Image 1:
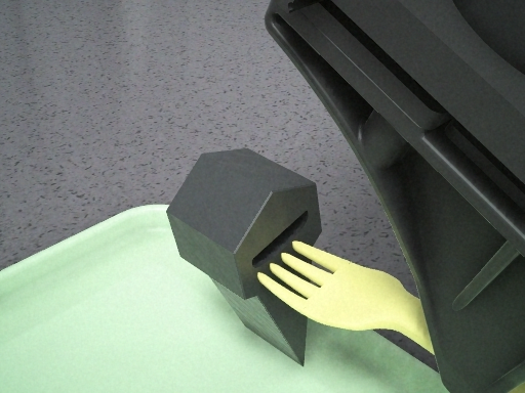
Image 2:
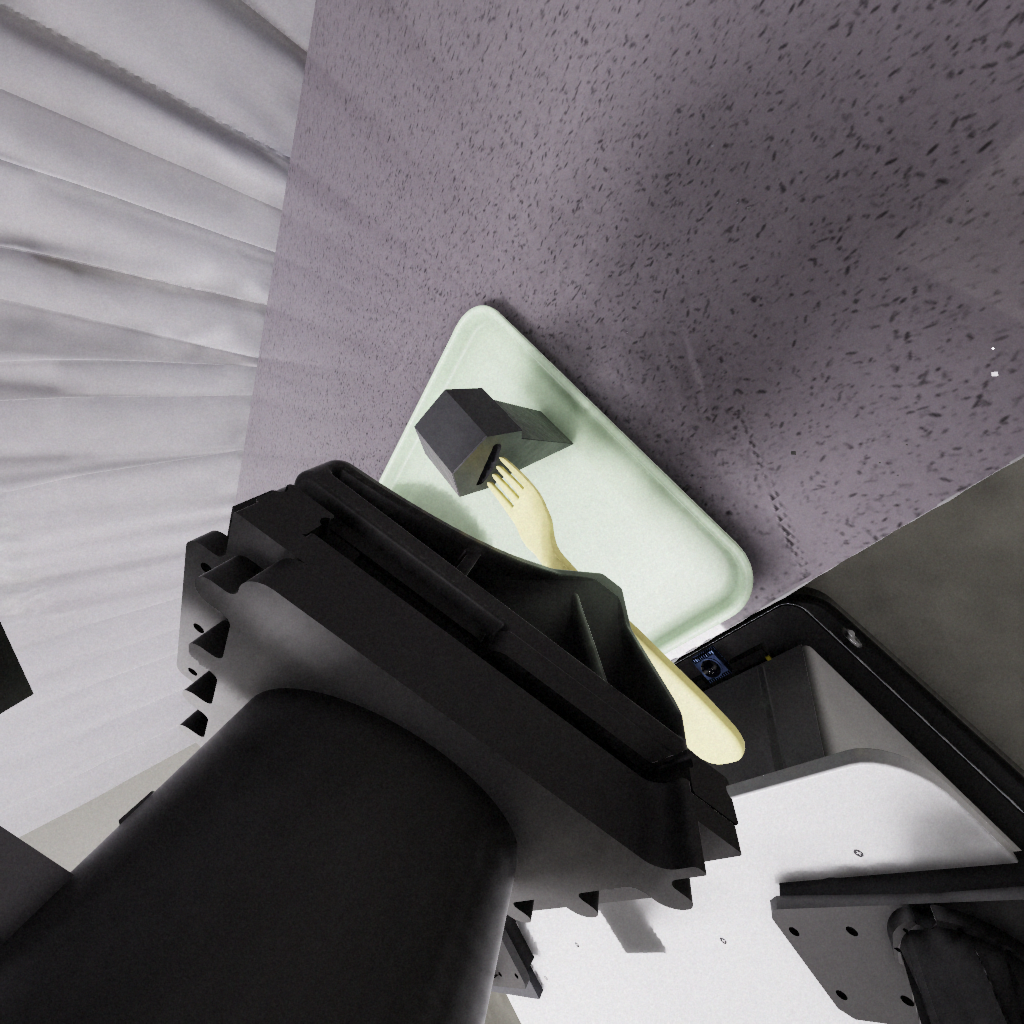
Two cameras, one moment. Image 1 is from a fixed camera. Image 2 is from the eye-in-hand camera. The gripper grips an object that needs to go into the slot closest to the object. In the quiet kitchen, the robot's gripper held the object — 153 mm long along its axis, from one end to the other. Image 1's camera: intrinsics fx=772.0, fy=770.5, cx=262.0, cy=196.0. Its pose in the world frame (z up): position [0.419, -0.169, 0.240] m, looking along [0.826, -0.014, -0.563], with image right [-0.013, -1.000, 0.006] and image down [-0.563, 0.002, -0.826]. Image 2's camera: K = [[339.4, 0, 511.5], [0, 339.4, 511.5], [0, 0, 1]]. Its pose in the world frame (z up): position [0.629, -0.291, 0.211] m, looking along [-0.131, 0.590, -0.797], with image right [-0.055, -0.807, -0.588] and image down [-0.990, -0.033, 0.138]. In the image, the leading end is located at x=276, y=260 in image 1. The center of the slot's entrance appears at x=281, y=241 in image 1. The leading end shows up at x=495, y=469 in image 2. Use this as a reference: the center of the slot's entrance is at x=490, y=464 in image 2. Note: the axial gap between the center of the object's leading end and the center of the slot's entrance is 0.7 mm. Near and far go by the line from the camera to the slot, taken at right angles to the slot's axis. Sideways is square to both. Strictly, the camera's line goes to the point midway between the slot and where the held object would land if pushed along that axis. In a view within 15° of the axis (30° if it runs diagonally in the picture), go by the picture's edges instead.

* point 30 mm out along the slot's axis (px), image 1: x=349, y=281
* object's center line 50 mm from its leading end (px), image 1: x=394, y=331
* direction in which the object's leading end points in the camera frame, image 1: [-0.72, -0.40, 0.57]
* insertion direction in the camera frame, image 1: [-0.72, -0.40, 0.57]
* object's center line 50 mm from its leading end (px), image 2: x=557, y=540
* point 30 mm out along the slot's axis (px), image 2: x=527, y=507
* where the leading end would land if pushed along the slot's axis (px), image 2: x=494, y=469
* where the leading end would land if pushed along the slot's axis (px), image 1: x=274, y=259
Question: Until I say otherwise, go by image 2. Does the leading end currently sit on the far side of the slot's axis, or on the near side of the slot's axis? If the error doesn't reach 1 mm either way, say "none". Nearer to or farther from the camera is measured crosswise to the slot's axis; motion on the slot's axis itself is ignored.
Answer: far side
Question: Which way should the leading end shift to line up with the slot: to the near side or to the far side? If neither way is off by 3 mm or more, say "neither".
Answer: near side
